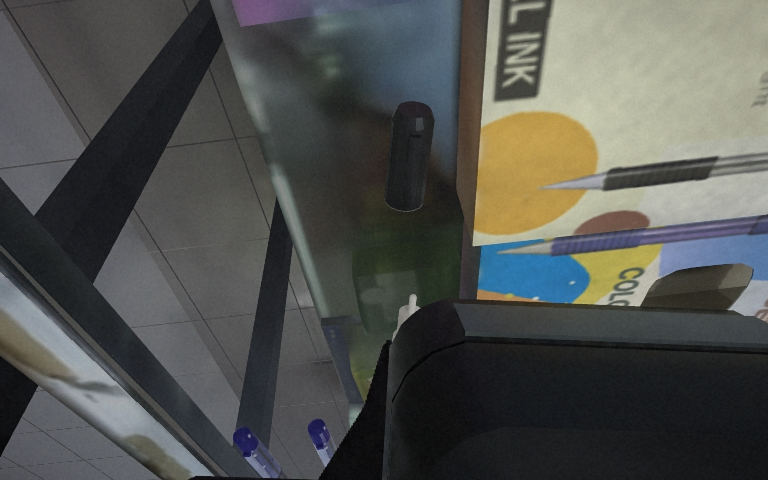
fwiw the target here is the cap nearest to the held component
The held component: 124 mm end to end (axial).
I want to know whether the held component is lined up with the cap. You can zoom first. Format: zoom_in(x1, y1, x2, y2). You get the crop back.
zoom_in(300, 150, 510, 360)
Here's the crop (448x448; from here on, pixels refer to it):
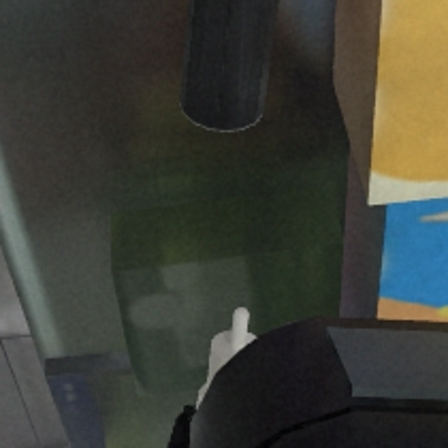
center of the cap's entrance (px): (221, 106)
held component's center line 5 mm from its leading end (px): (238, 337)
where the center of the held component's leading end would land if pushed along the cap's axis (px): (268, 143)

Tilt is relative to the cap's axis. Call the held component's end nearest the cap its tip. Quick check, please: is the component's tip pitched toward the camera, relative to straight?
No

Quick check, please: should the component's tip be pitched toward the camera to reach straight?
Yes

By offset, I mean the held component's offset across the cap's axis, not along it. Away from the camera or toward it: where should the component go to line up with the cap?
Away from it

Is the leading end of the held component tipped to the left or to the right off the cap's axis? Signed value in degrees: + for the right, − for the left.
-2
